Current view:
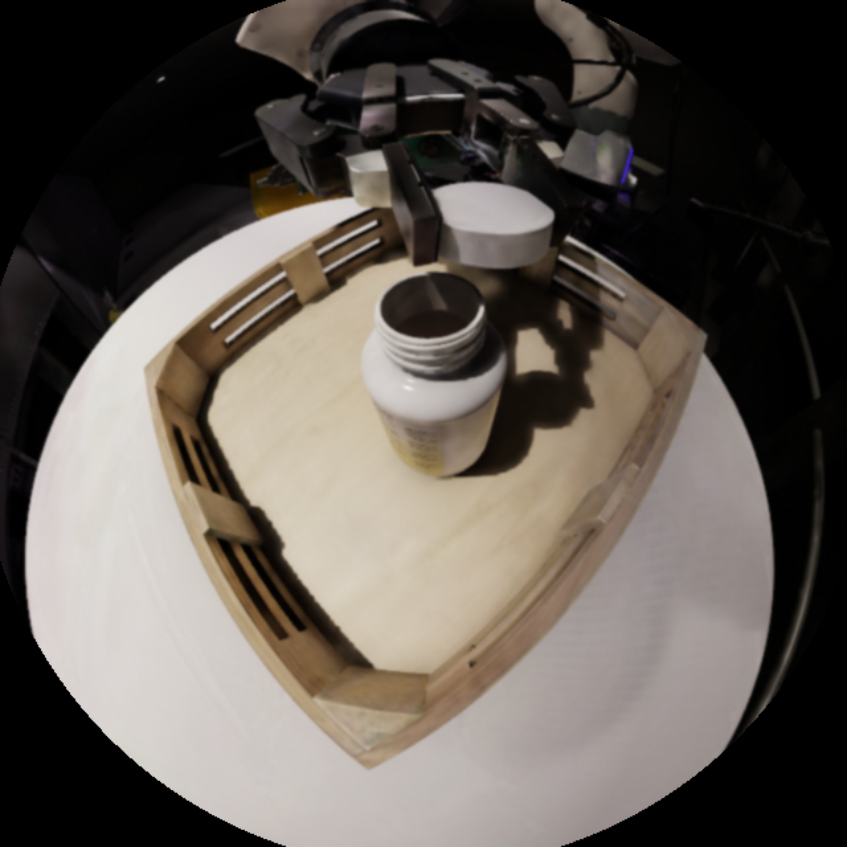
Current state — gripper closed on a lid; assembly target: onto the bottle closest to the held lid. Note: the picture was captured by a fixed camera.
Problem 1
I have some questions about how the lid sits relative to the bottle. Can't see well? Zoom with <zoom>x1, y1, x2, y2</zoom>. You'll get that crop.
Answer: <zoom>330, 160, 620, 450</zoom>
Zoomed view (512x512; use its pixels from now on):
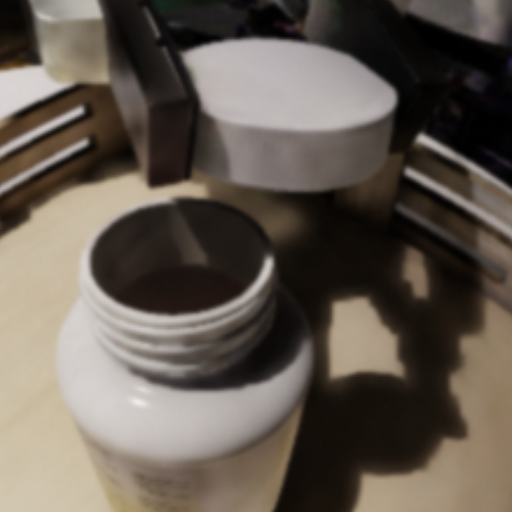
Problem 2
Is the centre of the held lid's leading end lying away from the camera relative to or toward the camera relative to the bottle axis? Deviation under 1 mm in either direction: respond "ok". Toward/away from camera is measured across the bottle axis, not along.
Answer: away
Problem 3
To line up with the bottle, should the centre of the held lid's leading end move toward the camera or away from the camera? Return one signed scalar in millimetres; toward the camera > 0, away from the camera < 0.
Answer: 16.6
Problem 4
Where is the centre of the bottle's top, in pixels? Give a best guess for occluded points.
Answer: (177, 251)
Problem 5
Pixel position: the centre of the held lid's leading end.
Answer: (276, 130)
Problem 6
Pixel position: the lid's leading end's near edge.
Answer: (284, 192)
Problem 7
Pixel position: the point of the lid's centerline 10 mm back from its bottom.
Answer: (279, 82)
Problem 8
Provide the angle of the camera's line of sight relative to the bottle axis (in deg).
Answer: 49°
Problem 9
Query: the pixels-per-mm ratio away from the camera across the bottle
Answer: 3.6
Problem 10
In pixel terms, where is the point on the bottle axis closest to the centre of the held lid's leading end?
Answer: (171, 176)
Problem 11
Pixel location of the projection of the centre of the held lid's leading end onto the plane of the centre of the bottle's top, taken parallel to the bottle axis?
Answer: (271, 200)
